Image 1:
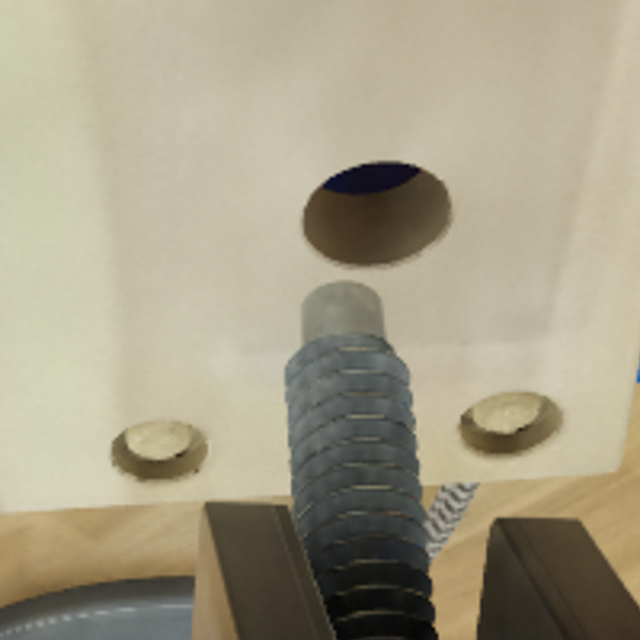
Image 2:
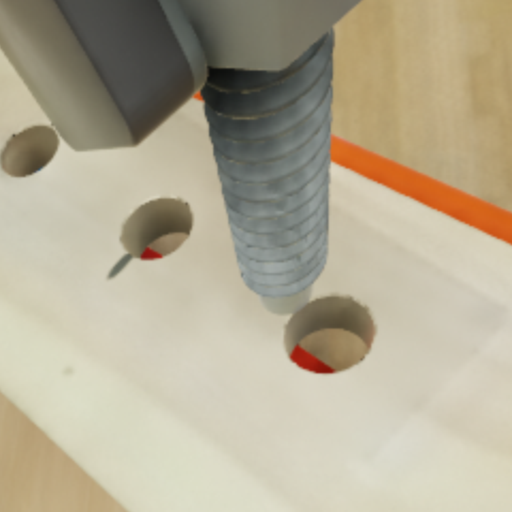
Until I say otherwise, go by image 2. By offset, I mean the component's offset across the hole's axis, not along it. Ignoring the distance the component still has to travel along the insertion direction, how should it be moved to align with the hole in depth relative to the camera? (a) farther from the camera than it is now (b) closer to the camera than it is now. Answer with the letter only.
a
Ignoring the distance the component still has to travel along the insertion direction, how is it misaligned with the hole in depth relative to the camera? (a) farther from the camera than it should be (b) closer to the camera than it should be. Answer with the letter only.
b
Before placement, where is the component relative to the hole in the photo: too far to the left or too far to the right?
It's too far to the left.
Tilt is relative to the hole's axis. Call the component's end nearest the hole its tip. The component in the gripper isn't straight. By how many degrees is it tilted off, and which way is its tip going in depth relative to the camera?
3°, tip away from the camera
